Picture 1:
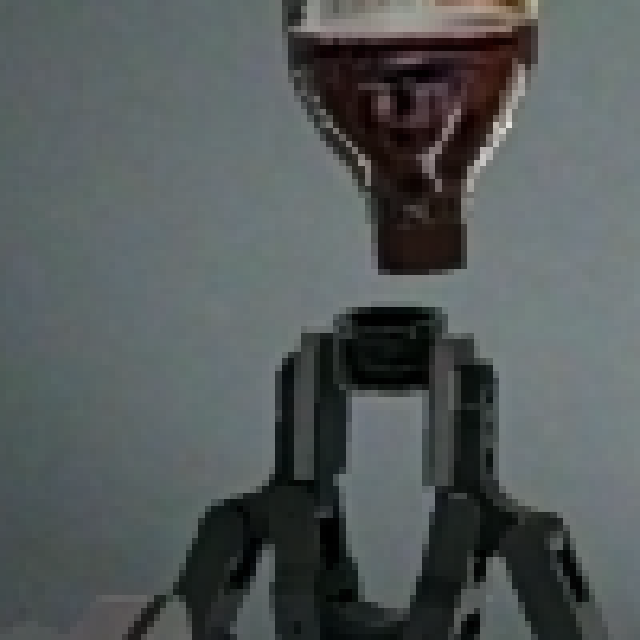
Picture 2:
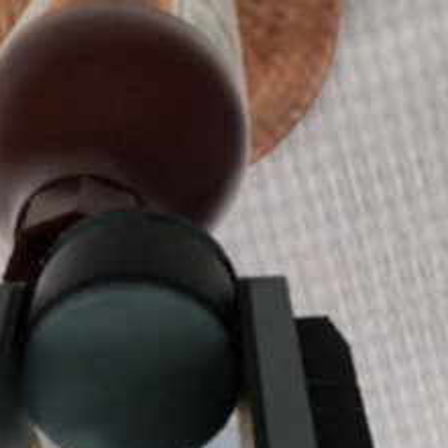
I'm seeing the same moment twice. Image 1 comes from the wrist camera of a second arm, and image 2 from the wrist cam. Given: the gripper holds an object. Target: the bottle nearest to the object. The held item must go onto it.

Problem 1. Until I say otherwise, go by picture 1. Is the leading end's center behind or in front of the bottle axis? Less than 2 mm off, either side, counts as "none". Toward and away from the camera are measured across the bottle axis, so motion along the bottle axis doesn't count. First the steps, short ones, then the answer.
Picture 1: leading end at (389, 317), bottle at (420, 266)
Picture 2: leading end at (136, 300), bottle at (76, 277)
Let g be the gap along the axis, d the offset away from picture 1's camera, and s the offset to the right in picture 1
s ≈ -8.7 mm
In picture 1 it looks 12.5 mm out along the axis: 0.98 g - 0.19 d = 12.5
In picture 2 it looks 1.3 mm out along the axis: 0.52 g - 0.85 d - 0.06 s = 1.3
Solving: g = 14.3 mm, d = 7.8 mm
Answer: behind
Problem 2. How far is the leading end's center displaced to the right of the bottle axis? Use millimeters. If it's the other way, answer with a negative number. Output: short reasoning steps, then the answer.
Leading end at (389, 317), bottle at (420, 266)
Gap along the axis ≈ 14.3 mm
Pushed straight on, it lands at (386, 262)
Its miss has a component of 34.3 px to the left
Scale that way ≈ 3.95 px/mm
Offset = 34.3 / 3.95 = 8.7 mm
Answer: -8.7
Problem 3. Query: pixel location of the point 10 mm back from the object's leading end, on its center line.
(390, 355)
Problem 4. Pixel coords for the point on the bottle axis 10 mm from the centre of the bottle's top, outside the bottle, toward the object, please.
(422, 305)
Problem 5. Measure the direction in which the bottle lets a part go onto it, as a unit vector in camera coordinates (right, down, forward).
[-0.01, -0.96, -0.27]
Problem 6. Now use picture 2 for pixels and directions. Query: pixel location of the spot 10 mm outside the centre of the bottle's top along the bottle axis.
(68, 313)
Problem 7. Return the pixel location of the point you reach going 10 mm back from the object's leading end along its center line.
(132, 343)
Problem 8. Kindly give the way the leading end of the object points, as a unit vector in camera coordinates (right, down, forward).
[-0.01, -0.27, 0.96]
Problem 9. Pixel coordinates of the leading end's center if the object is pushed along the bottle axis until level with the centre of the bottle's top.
(142, 250)
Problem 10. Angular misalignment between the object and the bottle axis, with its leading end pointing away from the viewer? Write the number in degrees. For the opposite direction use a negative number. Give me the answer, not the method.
-1
